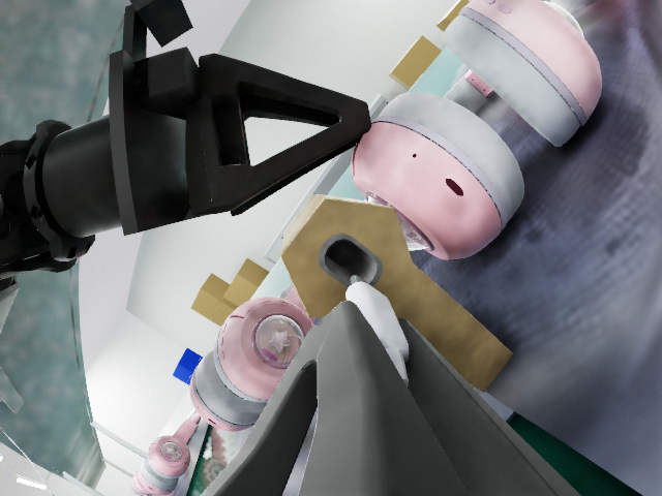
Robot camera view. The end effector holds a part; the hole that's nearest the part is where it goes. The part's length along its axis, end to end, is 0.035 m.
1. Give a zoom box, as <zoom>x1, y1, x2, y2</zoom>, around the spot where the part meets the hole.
<zoom>280, 210, 470, 400</zoom>
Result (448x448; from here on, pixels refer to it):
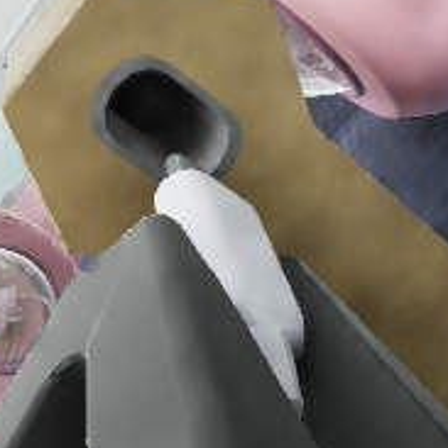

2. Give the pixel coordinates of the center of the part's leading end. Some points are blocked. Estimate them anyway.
(195, 177)

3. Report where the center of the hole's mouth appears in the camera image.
(167, 127)

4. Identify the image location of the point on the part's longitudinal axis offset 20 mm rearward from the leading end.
(234, 291)

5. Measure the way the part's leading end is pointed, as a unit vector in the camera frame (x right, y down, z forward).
[-0.08, -0.39, 0.92]

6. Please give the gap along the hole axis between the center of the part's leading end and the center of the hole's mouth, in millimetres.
3 mm

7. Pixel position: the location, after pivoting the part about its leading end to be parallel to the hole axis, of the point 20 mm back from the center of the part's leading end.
(248, 252)

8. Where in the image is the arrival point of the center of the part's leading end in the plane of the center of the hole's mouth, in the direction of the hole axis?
(190, 169)

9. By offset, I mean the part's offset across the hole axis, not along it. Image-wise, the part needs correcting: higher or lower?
Higher

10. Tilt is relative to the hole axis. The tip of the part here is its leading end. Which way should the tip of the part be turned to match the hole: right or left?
Left

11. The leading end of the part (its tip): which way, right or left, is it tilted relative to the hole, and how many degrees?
Right, 3°

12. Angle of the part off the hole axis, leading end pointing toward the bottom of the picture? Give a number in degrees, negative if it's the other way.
-11

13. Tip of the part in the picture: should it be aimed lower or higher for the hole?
lower

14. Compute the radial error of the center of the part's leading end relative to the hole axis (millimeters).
6 mm
